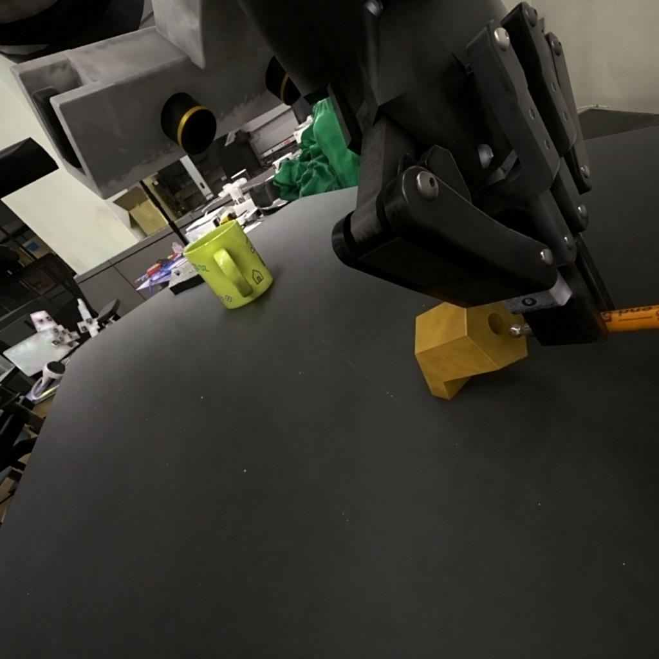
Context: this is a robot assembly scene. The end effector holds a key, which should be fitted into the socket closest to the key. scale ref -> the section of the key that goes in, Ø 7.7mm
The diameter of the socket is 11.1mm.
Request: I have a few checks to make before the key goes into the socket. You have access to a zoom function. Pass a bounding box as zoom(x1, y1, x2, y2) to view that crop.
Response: zoom(460, 270, 560, 370)
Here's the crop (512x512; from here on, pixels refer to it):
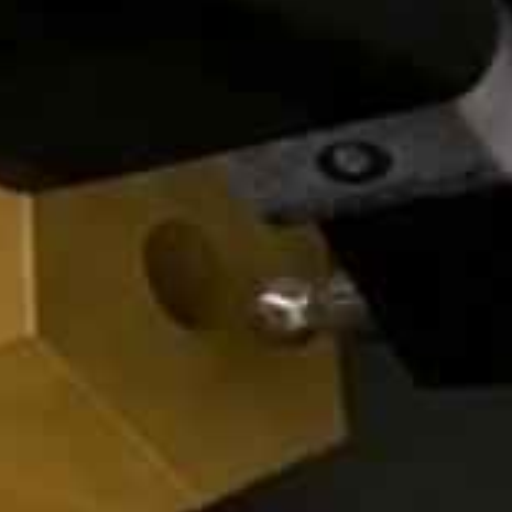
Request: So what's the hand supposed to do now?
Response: Swing the key's rear end 12.5° toward the top of the picture and 7.4° toward the viewer, pivoting on its leading end. Shift the key 5.5 mm toward the top of the picture and 3.0 mm toward the viewer. Then slide it straight in.
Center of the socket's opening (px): [188, 276]
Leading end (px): [258, 316]
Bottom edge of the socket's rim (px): [214, 332]
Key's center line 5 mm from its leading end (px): [317, 310]
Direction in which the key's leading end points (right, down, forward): [-0.56, 0.12, 0.82]
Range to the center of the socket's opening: 16.6 cm
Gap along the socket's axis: 2.5 mm
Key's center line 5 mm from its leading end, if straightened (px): [309, 299]
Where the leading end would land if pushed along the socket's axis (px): [234, 324]
